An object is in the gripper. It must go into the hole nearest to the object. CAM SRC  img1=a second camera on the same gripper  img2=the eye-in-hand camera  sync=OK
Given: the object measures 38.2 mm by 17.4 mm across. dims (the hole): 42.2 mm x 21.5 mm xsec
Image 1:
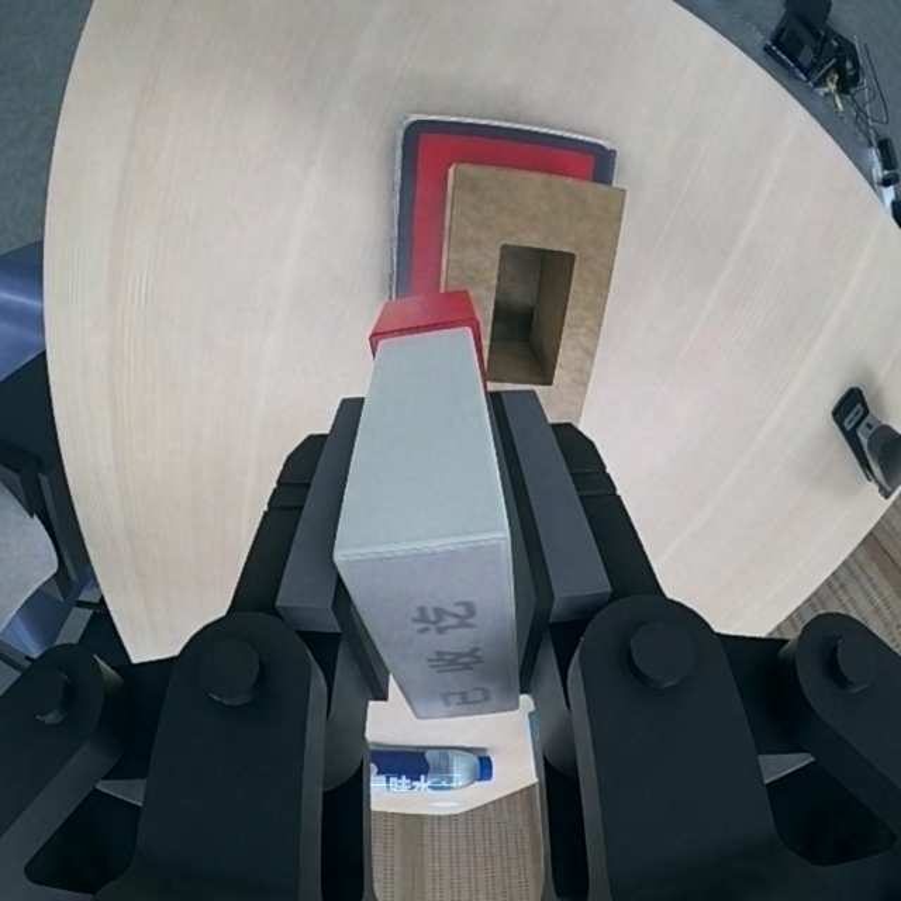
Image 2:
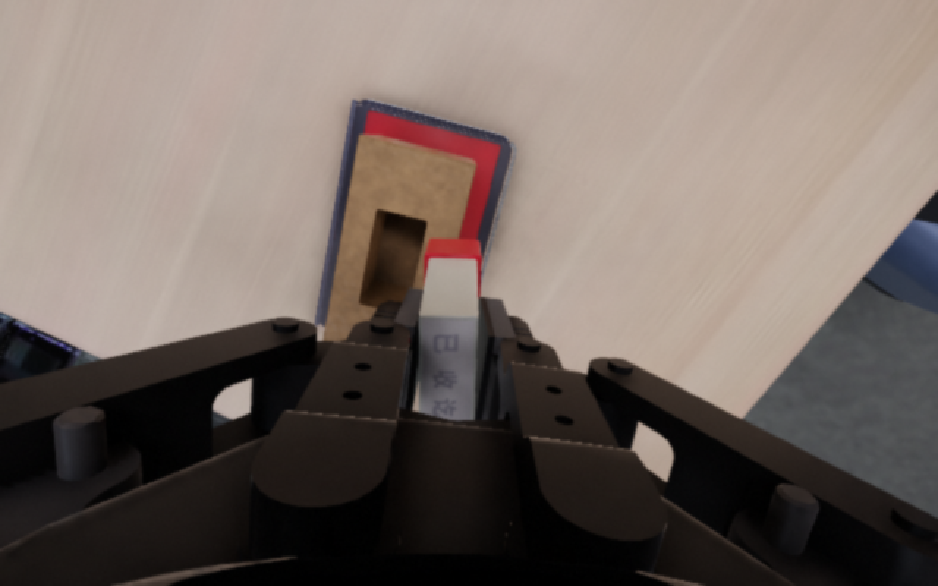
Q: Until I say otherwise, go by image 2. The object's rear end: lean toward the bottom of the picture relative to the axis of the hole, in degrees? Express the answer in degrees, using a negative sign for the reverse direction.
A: 1
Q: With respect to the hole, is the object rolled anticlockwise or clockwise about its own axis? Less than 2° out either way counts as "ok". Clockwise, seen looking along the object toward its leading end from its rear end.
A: Anticlockwise
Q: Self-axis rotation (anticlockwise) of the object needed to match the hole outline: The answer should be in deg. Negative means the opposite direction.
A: -12
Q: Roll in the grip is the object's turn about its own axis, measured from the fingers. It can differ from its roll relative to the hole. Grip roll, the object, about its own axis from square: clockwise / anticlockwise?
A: Anticlockwise
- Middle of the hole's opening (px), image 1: [529, 319]
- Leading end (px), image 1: [439, 380]
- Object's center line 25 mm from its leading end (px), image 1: [441, 441]
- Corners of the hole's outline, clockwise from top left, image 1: [500, 243], [576, 253], [552, 386], [484, 381]
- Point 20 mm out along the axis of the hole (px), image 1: [544, 343]
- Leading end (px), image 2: [453, 291]
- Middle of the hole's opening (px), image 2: [392, 263]
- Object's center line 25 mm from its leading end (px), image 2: [451, 317]
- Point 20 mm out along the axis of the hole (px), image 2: [385, 276]
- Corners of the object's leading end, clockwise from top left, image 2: [429, 237], [479, 239], [475, 340], [428, 339]
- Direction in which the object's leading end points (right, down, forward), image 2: [-0.01, -0.33, 0.95]
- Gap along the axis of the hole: 35 mm
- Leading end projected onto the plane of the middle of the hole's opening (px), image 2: [454, 266]
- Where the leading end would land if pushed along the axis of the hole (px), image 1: [438, 328]
